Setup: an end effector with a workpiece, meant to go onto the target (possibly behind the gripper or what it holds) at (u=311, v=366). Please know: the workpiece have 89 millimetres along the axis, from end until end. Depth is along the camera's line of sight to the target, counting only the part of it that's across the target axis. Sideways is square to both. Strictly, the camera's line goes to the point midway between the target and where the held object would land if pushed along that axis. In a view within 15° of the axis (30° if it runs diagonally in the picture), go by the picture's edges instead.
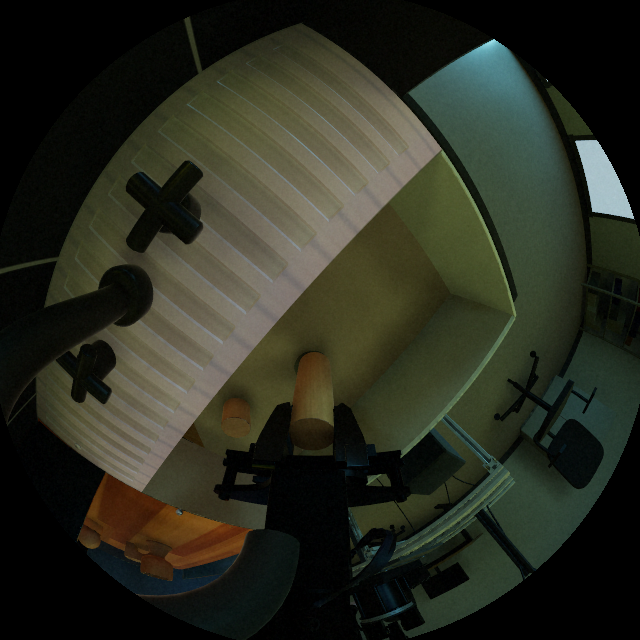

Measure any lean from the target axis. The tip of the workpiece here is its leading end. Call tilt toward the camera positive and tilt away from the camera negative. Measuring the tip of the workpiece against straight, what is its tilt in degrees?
-7.1°

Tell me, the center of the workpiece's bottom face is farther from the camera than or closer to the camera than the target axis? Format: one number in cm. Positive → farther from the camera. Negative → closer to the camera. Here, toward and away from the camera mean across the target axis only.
-0.58

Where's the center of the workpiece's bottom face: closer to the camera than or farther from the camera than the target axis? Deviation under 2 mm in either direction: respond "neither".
Closer

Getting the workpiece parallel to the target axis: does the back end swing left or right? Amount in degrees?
13.4° right

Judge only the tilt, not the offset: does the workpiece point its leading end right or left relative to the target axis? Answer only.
Right

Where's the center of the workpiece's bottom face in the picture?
(314, 365)

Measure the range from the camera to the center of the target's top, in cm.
22.4 cm

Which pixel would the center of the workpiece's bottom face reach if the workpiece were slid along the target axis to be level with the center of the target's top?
(311, 360)

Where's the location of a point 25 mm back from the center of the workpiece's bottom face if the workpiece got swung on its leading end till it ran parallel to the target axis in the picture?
(321, 380)

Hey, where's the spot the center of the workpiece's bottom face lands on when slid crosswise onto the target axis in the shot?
(314, 371)
